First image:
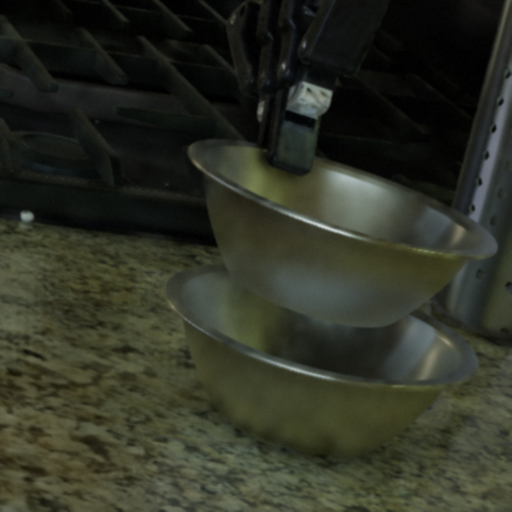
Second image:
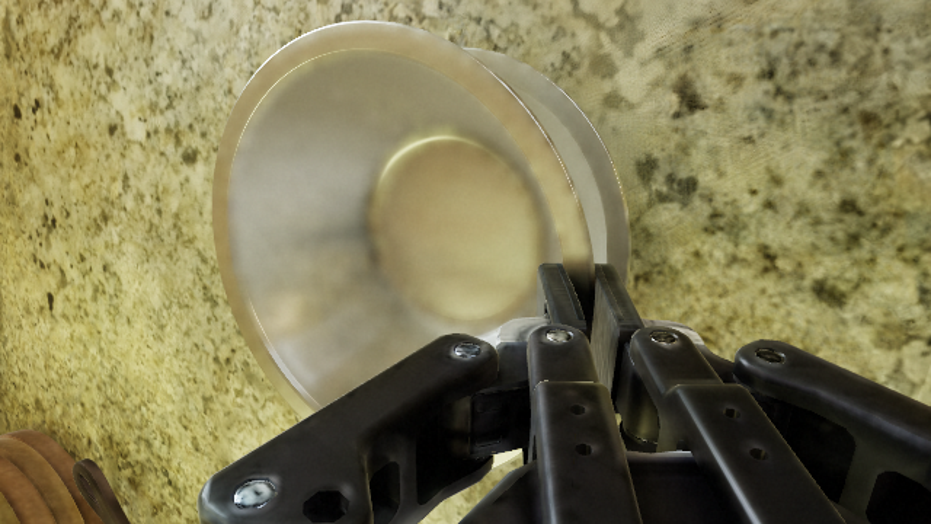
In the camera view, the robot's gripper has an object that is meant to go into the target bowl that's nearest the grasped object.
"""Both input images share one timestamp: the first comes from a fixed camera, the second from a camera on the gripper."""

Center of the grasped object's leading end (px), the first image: [308, 296]
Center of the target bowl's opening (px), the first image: [320, 321]
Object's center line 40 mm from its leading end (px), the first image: [336, 212]
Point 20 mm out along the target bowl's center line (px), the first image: [331, 279]
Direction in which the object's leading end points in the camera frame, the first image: [-0.27, 0.94, 0.21]
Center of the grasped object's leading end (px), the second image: [453, 234]
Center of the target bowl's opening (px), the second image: [447, 239]
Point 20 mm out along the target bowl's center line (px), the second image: [417, 247]
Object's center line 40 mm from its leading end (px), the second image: [386, 261]
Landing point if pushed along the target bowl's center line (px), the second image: [465, 231]
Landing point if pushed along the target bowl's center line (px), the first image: [304, 314]
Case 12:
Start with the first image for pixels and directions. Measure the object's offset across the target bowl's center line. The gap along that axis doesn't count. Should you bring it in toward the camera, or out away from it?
In toward the camera
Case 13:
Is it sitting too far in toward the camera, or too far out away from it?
Too far out away from it
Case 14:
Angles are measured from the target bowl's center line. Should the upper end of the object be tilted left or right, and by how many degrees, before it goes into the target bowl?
Left, 4 degrees
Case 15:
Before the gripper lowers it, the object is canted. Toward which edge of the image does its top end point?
Right
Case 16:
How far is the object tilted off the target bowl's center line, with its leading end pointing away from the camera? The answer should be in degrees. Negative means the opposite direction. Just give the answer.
-3
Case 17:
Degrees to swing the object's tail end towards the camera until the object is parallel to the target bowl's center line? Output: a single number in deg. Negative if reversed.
3
